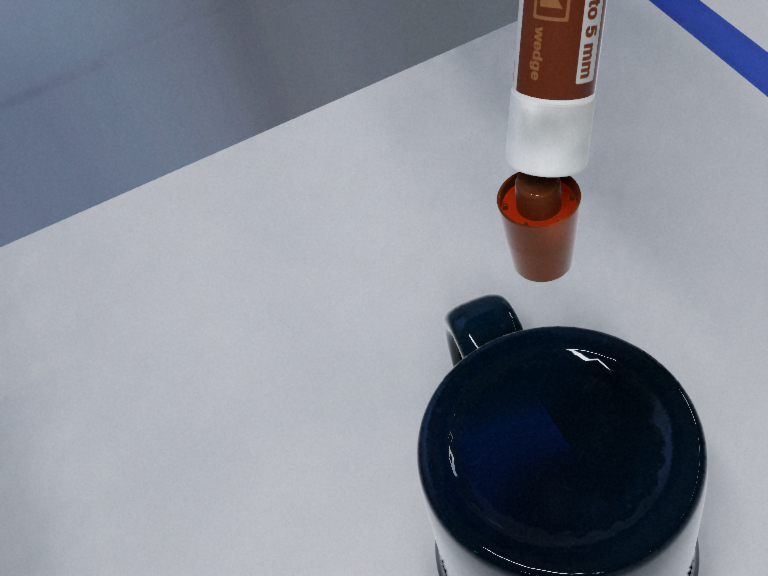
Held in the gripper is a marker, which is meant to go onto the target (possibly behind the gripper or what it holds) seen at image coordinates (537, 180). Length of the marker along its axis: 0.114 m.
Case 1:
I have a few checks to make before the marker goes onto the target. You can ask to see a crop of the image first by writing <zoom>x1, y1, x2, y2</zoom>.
<zoom>410, 0, 660, 250</zoom>
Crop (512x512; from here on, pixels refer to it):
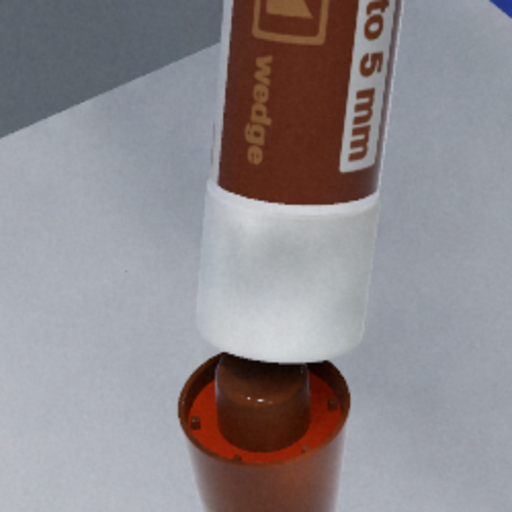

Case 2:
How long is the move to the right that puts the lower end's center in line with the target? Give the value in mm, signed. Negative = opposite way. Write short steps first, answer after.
Lower end at [278, 331], target at [260, 368]
Gap along the axis ≈ 3.9 mm
Pushed straight on, it lands at [279, 357]
Its miss has a component of 19.5 px to the right
Scale that way ≈ 9.33 px/mm
Offset = 19.5 / 9.33 = 2.1 mm
=> -2.1

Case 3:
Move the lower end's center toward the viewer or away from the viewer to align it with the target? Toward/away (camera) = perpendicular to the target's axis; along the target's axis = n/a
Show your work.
Lower end at [278, 331], target at [260, 368]
Gap along the axis ≈ 3.9 mm
Pushed straight on, it lands at [279, 357]
Its miss has a component of 10.0 px away from the viewer
Scale that way ≈ 6.59 px/mm
Offset = 10.0 / 6.59 = 1.5 mm
=> Toward

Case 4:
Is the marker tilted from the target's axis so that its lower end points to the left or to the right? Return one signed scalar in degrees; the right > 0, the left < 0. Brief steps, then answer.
Lower end at [278, 331]
30 mm back along its center line: [308, 49]
If it were straight, that would be at [266, 104]
The difference has a component of 47.1 px to the right
At about 10.54 px/mm, that's 47.1 / 10.54 = 4.5 mm
Its rear end leans asin(4.5 / 30) = 9° that way, so its lower end points to the left
=> -9

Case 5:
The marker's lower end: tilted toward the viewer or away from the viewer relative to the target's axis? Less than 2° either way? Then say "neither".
Toward

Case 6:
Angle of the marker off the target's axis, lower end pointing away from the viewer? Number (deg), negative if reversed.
-22
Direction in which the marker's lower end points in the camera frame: [-0.01, 0.86, 0.51]
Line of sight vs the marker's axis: 68°
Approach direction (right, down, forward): [0.18, 0.61, 0.77]
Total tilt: 24°
